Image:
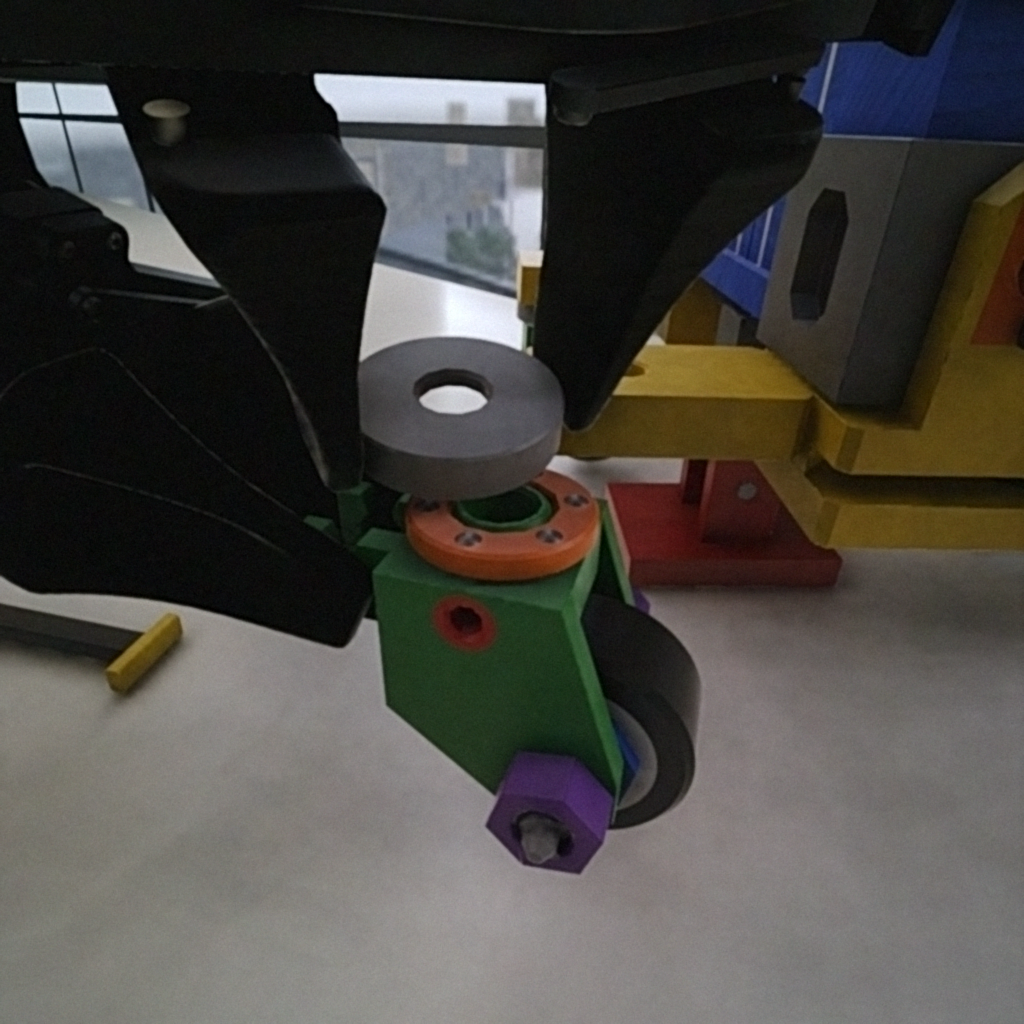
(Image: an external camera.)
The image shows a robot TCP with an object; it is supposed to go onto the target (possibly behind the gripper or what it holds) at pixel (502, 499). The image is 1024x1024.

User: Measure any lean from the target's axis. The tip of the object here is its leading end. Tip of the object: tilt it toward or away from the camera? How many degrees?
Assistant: Toward, 13°

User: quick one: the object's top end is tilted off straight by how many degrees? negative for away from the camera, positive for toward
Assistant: +13°

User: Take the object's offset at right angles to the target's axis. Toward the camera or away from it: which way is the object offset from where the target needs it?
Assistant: Away

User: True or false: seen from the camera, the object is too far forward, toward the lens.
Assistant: False

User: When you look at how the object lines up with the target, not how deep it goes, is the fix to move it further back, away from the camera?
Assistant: No

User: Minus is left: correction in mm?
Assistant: 10.4 mm

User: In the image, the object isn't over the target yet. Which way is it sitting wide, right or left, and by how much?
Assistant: Left, 10.4 mm

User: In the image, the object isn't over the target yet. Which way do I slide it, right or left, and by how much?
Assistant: Right, 10.4 mm
